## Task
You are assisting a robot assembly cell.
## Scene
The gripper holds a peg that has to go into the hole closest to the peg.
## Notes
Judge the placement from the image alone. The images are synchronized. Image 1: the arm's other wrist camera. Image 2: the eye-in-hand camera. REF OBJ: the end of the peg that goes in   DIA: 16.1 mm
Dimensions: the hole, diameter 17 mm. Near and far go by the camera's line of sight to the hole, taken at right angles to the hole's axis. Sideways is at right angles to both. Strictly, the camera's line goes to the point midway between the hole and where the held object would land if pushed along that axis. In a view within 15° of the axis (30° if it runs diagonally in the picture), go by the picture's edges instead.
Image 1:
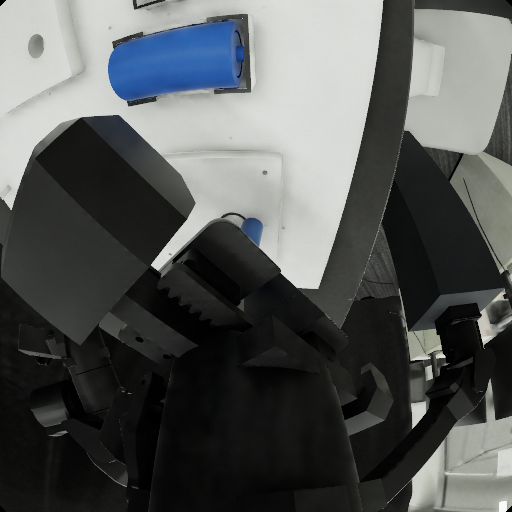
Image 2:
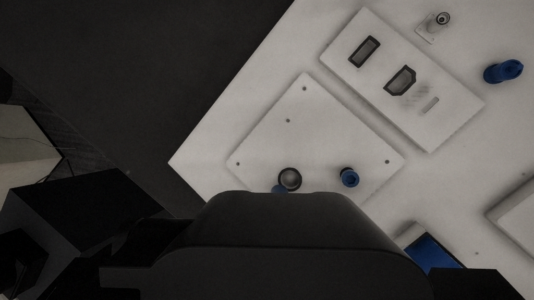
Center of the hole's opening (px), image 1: (233, 223)
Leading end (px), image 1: (252, 226)
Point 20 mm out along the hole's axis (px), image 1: (229, 243)
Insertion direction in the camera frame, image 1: [0.10, -0.79, 0.60]
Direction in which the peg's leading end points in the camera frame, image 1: [0.15, -0.67, 0.73]
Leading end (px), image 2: (279, 192)
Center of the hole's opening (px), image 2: (289, 179)
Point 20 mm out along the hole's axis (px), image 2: (286, 185)
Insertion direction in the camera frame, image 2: [0.22, -0.09, 0.97]
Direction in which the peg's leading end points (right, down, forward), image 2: [0.06, -0.18, 0.98]
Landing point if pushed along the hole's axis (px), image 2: (279, 191)
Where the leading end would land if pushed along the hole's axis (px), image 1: (253, 222)
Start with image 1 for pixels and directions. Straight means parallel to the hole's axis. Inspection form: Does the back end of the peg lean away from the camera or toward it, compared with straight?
The back end leans 9° toward the camera.
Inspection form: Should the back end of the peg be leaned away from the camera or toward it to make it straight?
The back end should be leaned 9° away from the camera.
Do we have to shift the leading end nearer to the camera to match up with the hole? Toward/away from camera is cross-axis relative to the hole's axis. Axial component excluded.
No
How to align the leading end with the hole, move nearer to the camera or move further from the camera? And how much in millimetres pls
Further, 4 mm
